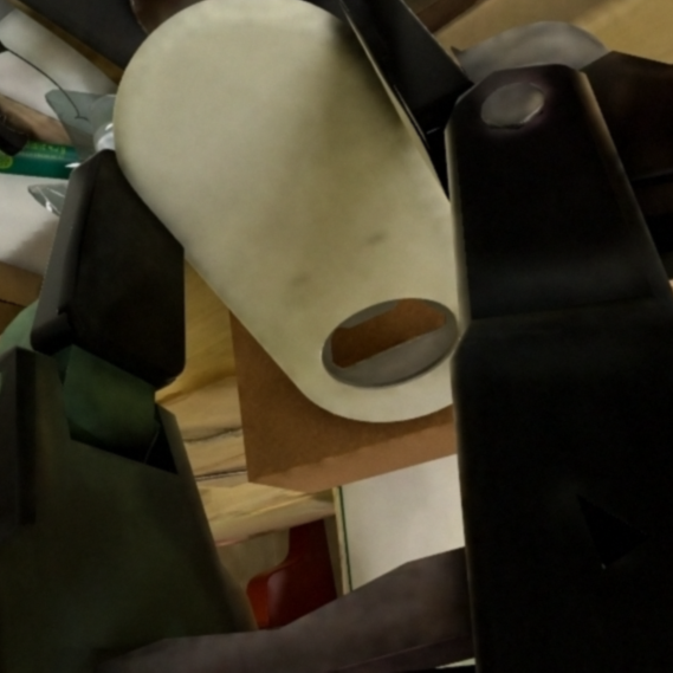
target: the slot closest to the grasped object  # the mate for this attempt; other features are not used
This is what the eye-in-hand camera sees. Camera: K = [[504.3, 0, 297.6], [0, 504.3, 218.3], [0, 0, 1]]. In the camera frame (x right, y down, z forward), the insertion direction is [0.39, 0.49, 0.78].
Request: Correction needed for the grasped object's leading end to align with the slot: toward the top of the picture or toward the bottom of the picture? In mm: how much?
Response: up, 11.2 mm
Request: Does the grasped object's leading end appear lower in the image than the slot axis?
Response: yes
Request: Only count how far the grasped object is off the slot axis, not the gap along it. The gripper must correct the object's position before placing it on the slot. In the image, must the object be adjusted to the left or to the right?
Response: To the left
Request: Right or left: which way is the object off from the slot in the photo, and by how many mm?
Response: Right, 4.4 mm
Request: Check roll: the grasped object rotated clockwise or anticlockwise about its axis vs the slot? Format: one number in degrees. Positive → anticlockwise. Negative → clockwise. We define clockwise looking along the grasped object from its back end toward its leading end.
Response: +3
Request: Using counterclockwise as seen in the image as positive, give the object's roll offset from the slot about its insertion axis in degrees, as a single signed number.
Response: 3
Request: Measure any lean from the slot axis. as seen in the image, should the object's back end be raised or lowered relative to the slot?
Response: it should be lowered.
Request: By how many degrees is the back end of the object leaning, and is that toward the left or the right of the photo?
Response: 10°, toward the left.
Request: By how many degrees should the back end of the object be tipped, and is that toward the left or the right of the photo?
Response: 10°, toward the right.
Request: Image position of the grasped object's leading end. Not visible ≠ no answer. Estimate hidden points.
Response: [433, 402]
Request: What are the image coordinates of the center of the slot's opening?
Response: [413, 364]
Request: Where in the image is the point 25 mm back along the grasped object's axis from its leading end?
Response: [390, 338]
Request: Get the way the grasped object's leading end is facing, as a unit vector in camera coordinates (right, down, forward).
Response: [0.51, 0.74, 0.44]
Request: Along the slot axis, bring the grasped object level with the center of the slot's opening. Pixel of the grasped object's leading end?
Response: [436, 406]
